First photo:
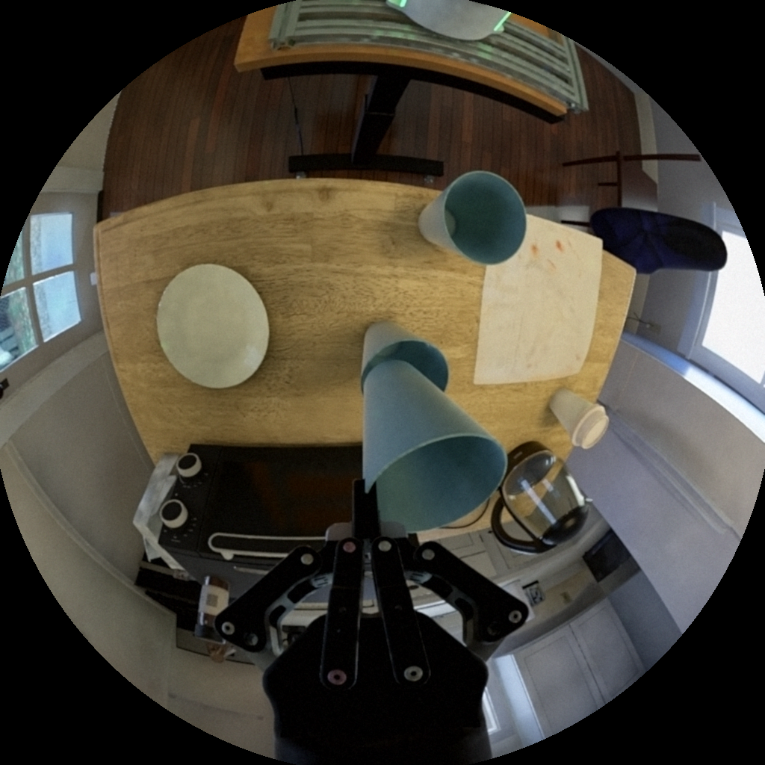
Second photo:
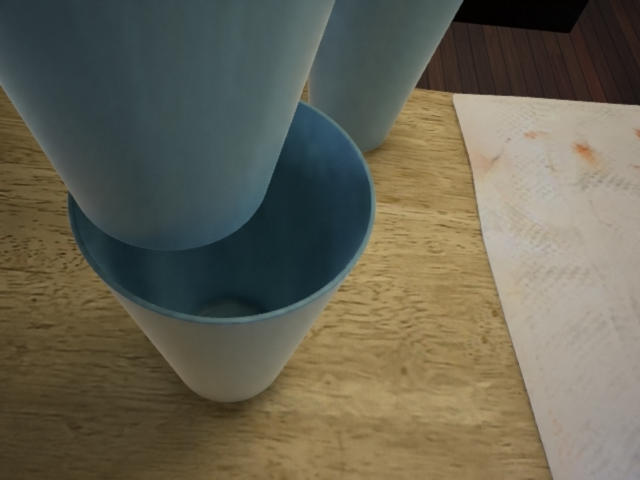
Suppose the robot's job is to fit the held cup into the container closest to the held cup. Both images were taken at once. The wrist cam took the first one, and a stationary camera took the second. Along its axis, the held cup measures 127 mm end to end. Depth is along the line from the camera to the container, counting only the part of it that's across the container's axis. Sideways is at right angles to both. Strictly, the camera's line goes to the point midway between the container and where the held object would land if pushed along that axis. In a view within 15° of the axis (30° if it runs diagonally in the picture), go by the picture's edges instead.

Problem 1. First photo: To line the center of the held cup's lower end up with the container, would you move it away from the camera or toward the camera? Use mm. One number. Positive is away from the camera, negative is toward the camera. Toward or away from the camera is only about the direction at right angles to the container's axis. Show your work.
The first photo: leading end at (391, 385), container at (406, 382)
The second photo: leading end at (174, 174), container at (228, 184)
Let g be the gap along the axis, d the offset away from the first photo's camera, and s the offset to the right in the first photo
s ≈ -13.9 mm
In the first photo it looks -4.0 mm out along the axis: 0.53 g + 0.84 d + 0.04 s = -4.0
In the second photo it looks 2.7 mm out along the axis: 0.62 g - 0.74 d + 0.26 s = 2.7
Solving: g = 3.0 mm, d = -6.0 mm
Final answer: 6.0
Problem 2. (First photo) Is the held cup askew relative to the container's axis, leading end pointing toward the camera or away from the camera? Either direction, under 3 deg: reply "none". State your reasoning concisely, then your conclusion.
Leading end at (391, 385)
50 mm back along its center line: (405, 416)
If it were straight, that would be at (404, 416)
The difference has a component of 0.5 px away from the camera
At about 1.0 px/mm, that's 0.5 / 1.0 = 0.5 mm
Its tail end leans asin(0.5 / 50) = 1° that way, so its leading end points toward the camera
Final answer: none
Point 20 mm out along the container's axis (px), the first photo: (412, 393)
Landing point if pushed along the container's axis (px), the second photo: (175, 181)
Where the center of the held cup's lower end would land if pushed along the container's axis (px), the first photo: (391, 383)
